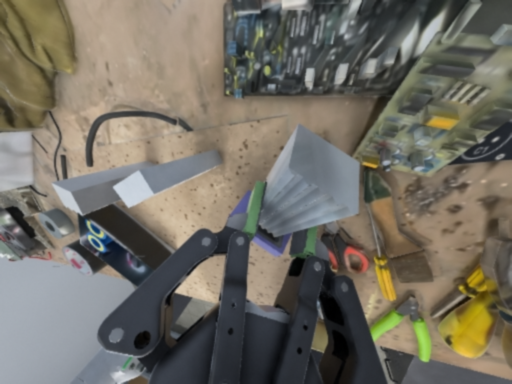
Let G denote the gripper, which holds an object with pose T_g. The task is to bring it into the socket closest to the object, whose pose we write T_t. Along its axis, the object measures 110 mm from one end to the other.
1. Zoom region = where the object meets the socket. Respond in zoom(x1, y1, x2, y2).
zoom(230, 100, 430, 300)
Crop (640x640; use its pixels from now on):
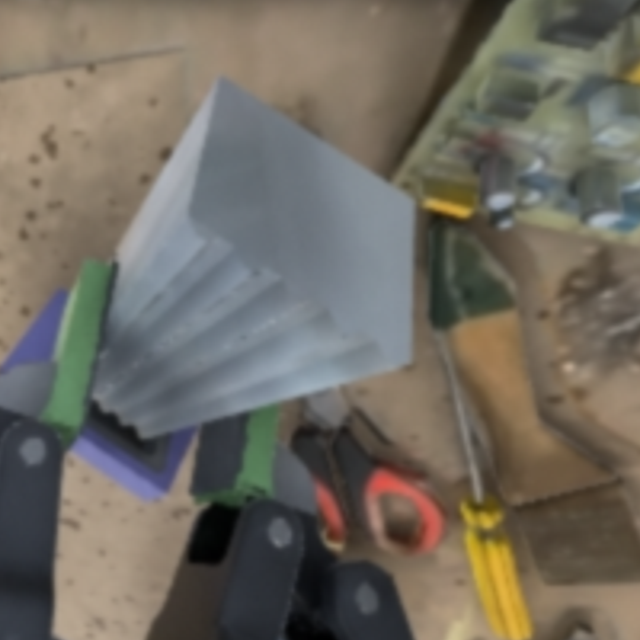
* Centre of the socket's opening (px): [117, 388]
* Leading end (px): [113, 371]
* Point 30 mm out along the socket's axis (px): [145, 360]
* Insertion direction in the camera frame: [-0.22, 0.44, 0.87]
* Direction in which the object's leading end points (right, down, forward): [-0.19, 0.35, 0.92]
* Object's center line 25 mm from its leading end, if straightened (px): [136, 344]
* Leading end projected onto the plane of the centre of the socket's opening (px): [107, 377]
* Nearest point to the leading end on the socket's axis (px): [124, 382]
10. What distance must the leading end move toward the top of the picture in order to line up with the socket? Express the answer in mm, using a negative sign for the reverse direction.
-3.6
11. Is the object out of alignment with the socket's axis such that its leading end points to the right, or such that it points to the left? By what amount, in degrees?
1.5° right
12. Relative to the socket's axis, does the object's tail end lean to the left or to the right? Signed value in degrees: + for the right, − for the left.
-1.5
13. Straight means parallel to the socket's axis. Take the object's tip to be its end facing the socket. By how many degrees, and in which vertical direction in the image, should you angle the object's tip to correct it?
6.4° down
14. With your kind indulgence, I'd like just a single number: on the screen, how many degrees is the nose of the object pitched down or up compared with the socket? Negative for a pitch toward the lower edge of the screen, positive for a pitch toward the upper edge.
+6.4°
